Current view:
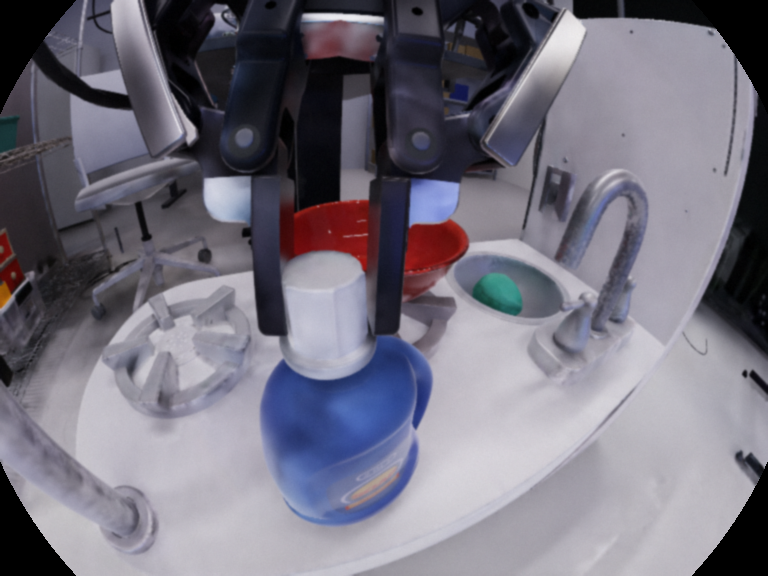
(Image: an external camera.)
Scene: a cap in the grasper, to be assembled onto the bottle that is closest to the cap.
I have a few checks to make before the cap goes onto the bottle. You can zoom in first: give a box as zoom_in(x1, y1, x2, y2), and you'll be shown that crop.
zoom_in(230, 270, 430, 470)
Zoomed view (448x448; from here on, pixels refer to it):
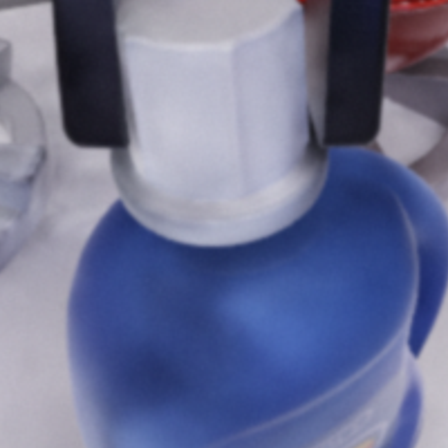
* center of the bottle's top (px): [239, 199]
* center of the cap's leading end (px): [221, 166]
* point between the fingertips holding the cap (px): [222, 116]
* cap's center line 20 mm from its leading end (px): [205, 26]
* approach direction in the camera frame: [-0.06, 0.84, 0.54]
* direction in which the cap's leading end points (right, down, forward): [-0.03, 0.84, 0.54]
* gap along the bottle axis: 4 mm
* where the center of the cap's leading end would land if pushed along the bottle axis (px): [223, 190]

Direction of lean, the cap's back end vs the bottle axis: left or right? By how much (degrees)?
left, 1°

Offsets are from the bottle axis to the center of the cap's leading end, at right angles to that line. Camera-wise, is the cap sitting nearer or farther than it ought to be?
farther

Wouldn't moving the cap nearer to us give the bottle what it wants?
Yes
